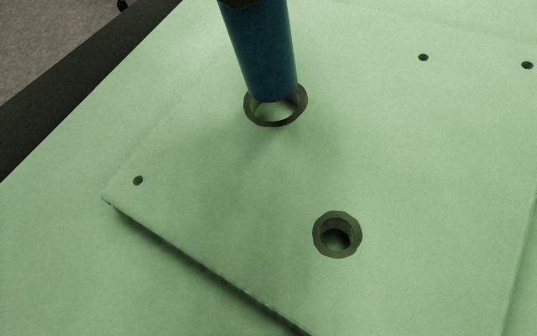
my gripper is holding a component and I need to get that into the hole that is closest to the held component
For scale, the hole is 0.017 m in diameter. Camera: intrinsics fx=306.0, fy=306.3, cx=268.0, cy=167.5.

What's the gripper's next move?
It's lined up and straight, so slide it straight in.
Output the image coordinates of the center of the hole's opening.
[274, 100]
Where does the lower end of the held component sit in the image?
[272, 84]
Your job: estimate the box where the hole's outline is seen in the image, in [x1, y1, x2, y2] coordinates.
[249, 81, 299, 121]
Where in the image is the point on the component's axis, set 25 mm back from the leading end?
[255, 11]
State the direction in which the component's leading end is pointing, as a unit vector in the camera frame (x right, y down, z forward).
[0.18, 0.47, 0.86]
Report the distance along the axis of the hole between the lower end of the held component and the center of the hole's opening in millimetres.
8 mm
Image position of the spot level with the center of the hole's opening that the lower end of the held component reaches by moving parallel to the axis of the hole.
[275, 101]
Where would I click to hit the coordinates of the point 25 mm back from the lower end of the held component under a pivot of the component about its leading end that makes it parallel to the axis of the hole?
[259, 11]
